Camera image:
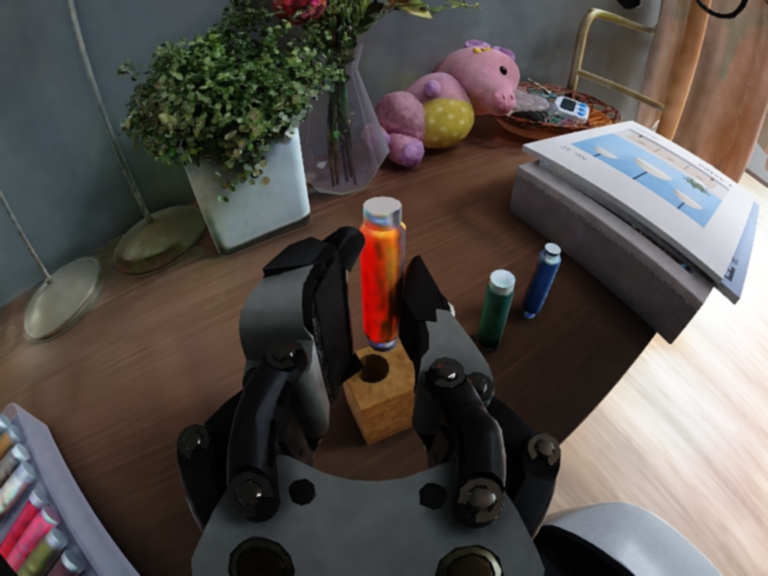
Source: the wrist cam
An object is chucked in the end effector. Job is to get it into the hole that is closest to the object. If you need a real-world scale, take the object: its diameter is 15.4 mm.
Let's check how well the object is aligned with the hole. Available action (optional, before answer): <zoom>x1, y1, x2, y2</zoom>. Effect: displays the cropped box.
<zoom>270, 230, 450, 410</zoom>
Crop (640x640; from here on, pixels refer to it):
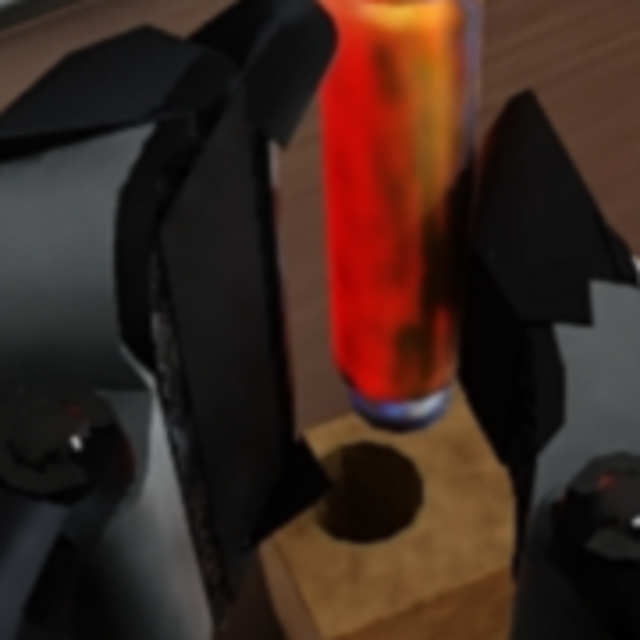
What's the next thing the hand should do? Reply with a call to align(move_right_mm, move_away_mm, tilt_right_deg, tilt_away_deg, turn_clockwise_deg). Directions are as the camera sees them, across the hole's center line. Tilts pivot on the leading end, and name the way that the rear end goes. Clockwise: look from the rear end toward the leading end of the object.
align(-5.5, 0.1, -2, -7, 0)
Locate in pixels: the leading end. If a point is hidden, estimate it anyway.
[400, 395]
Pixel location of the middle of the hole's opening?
[363, 491]
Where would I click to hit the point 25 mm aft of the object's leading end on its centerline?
[400, 236]
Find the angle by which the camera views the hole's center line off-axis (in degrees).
31 degrees
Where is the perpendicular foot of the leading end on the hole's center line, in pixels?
[354, 398]
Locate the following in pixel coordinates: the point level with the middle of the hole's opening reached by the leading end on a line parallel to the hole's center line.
[404, 489]
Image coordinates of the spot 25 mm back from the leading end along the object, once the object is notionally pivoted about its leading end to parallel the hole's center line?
[394, 256]
